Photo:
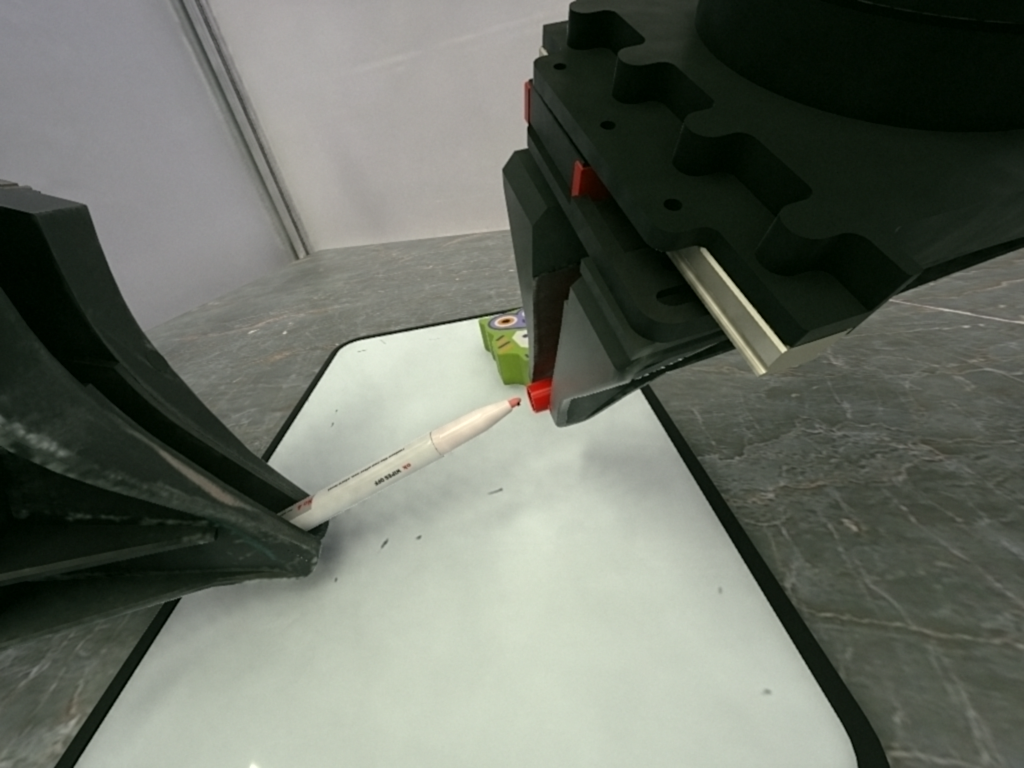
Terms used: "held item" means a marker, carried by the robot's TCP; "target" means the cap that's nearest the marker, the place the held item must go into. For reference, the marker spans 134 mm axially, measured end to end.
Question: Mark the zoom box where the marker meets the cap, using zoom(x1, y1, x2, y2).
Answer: zoom(420, 360, 550, 490)
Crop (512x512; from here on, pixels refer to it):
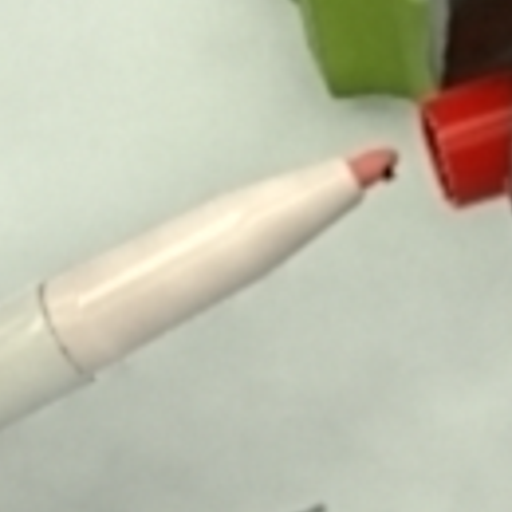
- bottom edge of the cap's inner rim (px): (450, 203)

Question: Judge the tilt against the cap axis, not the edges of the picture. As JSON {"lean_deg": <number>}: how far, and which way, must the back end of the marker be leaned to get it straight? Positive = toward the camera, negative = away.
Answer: {"lean_deg": 9}

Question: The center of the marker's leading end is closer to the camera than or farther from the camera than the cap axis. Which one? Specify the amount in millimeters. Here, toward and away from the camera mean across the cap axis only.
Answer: Unclear from this view: somewhere between 11.0 mm closer and 0.0 mm. I'd look again from closer, or from another side.
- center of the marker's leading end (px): (398, 154)
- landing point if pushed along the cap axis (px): (439, 141)

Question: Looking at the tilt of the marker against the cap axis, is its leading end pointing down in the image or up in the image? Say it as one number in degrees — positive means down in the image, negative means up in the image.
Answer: -11
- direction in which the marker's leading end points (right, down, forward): [0.88, -0.48, -0.03]
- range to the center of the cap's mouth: 14.2 cm
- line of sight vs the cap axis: 82°

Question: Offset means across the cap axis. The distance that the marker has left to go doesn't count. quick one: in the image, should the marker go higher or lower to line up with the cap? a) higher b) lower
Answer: b

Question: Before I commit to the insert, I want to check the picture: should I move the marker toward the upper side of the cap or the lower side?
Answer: Move it toward the lower side in the picture.
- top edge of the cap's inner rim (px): (421, 109)
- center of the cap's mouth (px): (436, 156)
